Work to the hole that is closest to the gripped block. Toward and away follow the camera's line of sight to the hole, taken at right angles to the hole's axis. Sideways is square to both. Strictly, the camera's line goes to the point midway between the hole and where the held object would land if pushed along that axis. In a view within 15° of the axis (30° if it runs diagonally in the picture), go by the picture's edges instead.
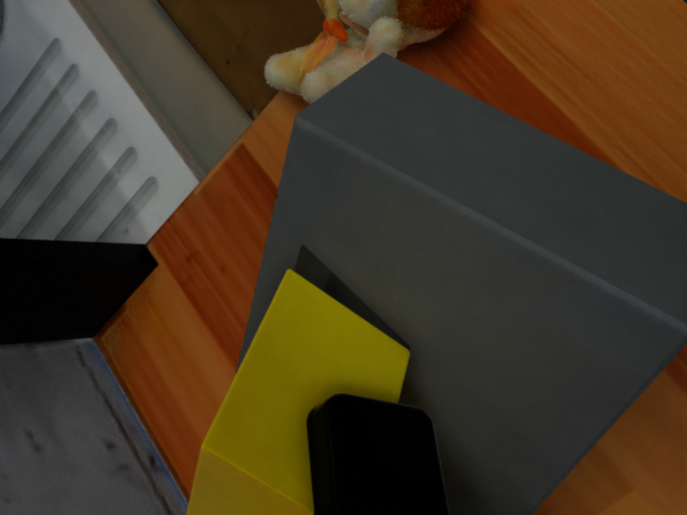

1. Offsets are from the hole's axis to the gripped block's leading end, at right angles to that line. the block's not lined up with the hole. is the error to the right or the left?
to the right

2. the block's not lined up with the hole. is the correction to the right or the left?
to the left

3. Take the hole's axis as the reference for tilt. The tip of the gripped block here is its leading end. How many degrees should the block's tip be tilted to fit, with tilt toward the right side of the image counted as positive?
13.9°

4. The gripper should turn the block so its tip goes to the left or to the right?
So the tip goes to the right.

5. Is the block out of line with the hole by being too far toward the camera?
Yes

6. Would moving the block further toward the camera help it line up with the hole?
No
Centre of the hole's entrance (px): (333, 357)
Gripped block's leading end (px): (327, 371)
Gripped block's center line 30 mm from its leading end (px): (280, 499)
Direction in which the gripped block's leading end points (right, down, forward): [0.25, -0.62, 0.75]
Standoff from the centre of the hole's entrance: 5.8 mm
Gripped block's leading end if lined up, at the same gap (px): (319, 375)
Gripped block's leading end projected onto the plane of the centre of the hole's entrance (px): (340, 354)
